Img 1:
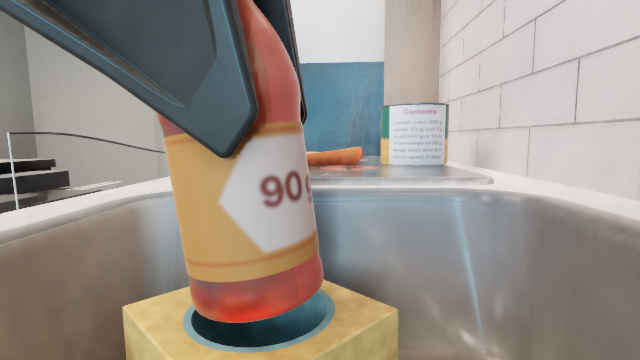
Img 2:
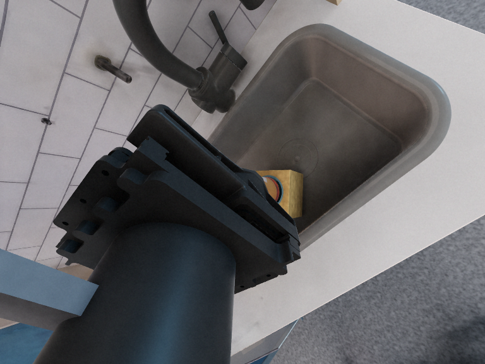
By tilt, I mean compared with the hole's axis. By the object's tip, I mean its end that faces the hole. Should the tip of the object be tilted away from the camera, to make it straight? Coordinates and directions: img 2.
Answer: No
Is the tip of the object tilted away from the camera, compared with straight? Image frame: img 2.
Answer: Yes
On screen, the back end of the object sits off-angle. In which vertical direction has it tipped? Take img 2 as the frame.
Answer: Down
